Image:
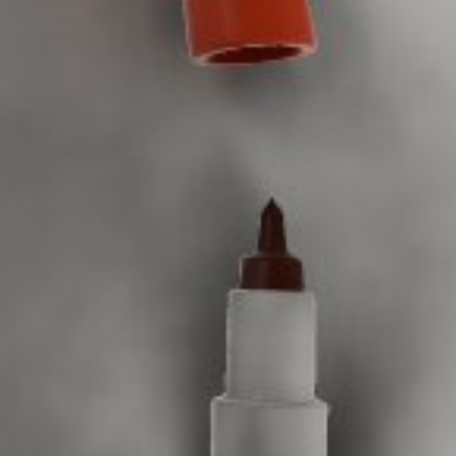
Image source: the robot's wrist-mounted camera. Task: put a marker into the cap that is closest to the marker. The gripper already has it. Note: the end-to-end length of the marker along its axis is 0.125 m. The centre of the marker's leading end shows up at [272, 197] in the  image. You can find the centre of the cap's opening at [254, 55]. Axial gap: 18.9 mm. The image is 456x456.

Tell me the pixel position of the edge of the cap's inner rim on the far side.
[255, 62]
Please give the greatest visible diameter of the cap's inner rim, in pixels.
93 px
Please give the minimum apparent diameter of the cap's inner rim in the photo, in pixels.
15 px
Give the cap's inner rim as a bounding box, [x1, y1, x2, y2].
[207, 46, 300, 63]
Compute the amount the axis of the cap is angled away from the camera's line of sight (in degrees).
80°
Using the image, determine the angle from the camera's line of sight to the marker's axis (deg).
85°
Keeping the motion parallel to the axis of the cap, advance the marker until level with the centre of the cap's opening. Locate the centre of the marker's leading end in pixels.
[251, 53]
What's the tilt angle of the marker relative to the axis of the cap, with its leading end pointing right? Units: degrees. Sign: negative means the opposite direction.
7
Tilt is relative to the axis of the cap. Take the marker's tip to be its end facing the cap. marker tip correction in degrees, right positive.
-7
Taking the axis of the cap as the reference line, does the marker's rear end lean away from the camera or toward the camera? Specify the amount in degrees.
Toward, 2°
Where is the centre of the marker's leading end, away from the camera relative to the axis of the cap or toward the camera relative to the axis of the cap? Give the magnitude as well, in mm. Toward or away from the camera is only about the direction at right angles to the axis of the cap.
Unclear from this view: probably between 4.0 mm toward and 7.0 mm away. I'd look again from closer, or from another side.
